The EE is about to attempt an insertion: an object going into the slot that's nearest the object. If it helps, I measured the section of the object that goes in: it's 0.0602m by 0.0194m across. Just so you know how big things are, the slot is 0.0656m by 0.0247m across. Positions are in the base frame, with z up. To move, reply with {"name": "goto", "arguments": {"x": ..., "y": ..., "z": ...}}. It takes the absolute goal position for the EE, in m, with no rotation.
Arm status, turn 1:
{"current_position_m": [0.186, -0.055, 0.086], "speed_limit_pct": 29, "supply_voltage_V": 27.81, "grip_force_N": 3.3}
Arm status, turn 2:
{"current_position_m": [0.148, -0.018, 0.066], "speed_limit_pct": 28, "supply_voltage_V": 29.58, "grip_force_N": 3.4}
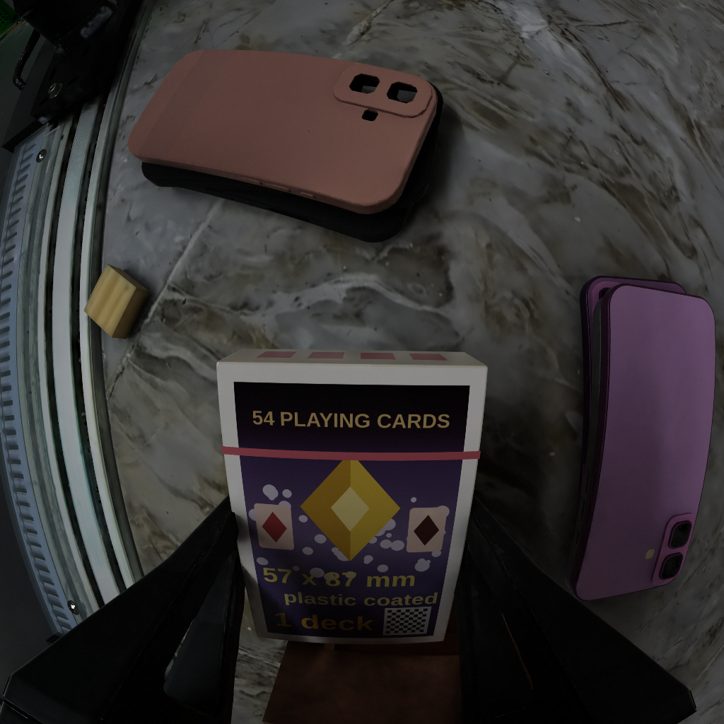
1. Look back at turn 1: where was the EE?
[0.186, -0.055, 0.086]

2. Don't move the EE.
{"name": "goto", "arguments": {"x": 0.148, "y": -0.018, "z": 0.066}}
